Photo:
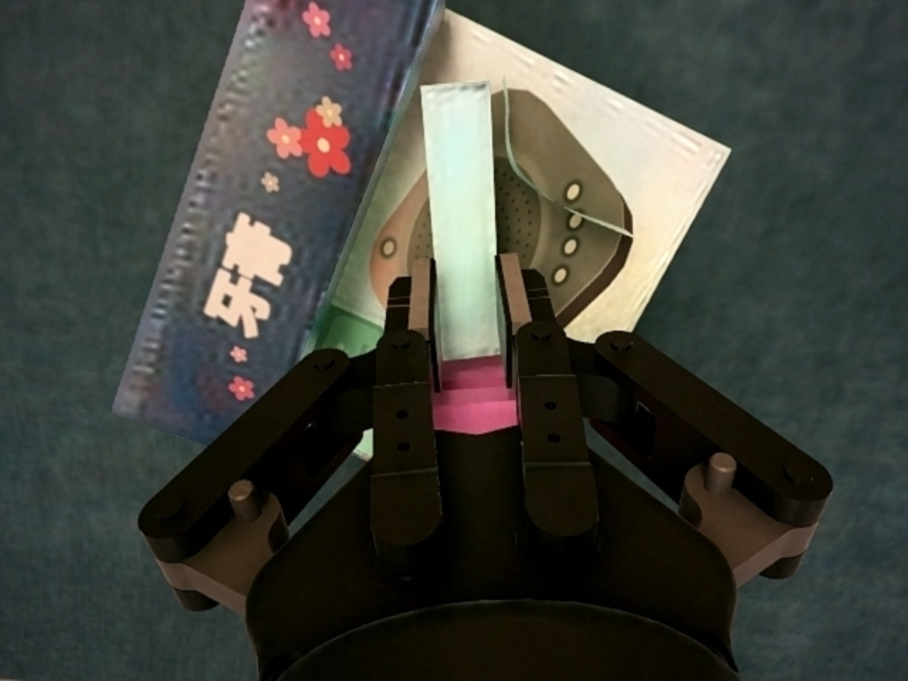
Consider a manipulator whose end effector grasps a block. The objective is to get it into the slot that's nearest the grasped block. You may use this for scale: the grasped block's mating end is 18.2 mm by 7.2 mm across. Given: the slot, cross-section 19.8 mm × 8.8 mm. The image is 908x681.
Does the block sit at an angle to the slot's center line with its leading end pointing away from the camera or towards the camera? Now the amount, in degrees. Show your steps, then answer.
If it were straight, the block would be seen about 73° from end-on
It's seen about 67° from end-on
Its back end leans 73 - 67 = 6° towards the camera, so its leading end points away from the camera
Answer: 6° away

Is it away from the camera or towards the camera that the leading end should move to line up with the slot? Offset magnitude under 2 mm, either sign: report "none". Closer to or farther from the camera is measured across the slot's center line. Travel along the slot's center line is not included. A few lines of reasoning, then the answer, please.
Leading end at (470, 354), slot at (474, 383)
Gap along the axis ≈ 6.9 mm
Pushed straight in, it lands at (472, 375)
Its miss has a component of 7.7 px away from the camera
Scale that way ≈ 1.07 px/mm
Offset = 7.7 / 1.07 = 7.2 mm
Answer: towards

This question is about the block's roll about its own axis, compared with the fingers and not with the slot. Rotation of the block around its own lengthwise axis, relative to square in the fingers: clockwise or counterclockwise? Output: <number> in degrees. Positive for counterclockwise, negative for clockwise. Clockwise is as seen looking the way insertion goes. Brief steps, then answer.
Across its leading end, its midline runs from (442, 357) to (499, 352)
Square in the fingers, that would run from (442, 356) to (499, 353)
So it's rolled about 2° counterclockwise
Answer: 2

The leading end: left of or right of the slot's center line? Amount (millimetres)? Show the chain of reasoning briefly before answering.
Leading end at (470, 354), slot at (474, 383)
Gap along the axis ≈ 6.9 mm
Pushed straight in, it lands at (472, 375)
Its miss has a component of 2.3 px left
Scale that way ≈ 3.22 px/mm
Offset = 2.3 / 3.22 = 0.7 mm
Answer: 0.7 mm left

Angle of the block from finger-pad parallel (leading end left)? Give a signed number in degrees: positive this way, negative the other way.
-1

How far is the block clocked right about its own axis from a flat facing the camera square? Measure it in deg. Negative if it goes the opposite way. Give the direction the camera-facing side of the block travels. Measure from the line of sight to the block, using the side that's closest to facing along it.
2

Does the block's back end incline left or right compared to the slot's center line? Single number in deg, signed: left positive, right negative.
0

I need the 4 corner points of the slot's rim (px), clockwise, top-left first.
(442, 380), (505, 376), (508, 386), (442, 390)

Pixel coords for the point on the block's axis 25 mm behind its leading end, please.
(465, 278)

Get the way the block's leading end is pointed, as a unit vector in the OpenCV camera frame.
[0.07, 0.93, 0.37]

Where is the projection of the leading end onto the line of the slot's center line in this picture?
(473, 361)
